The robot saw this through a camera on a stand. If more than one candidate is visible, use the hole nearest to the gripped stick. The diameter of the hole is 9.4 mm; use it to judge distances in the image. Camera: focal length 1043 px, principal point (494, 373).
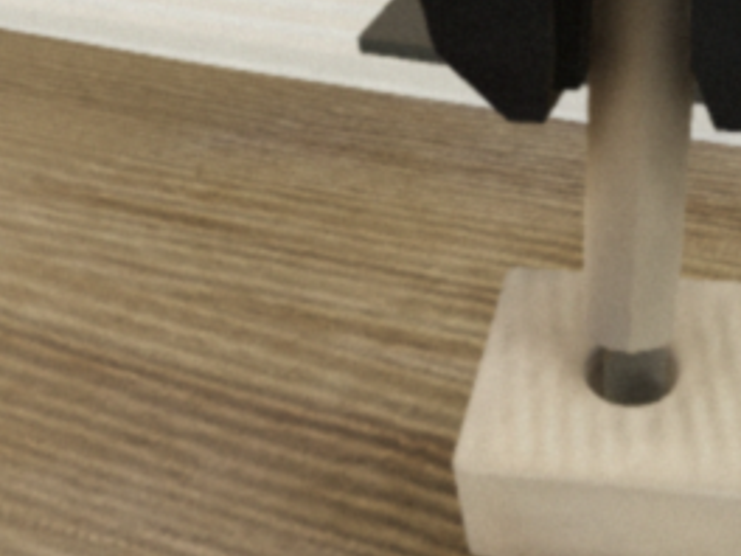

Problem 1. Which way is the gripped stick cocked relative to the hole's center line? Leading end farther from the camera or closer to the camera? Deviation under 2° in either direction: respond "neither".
closer

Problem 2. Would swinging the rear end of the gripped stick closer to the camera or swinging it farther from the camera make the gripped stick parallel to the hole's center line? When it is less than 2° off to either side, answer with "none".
closer

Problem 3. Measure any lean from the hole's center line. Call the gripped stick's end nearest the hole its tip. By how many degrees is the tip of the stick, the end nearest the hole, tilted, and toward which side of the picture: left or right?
1.7° to the left
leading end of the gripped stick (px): (628, 331)
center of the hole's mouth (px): (631, 367)
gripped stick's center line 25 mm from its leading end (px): (641, 76)
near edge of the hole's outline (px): (630, 403)
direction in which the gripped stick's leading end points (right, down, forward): [0.02, 0.87, 0.50]
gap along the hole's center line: 5 mm
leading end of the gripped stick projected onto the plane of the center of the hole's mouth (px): (627, 368)
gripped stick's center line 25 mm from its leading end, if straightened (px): (631, 116)
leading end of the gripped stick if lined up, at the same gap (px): (632, 330)
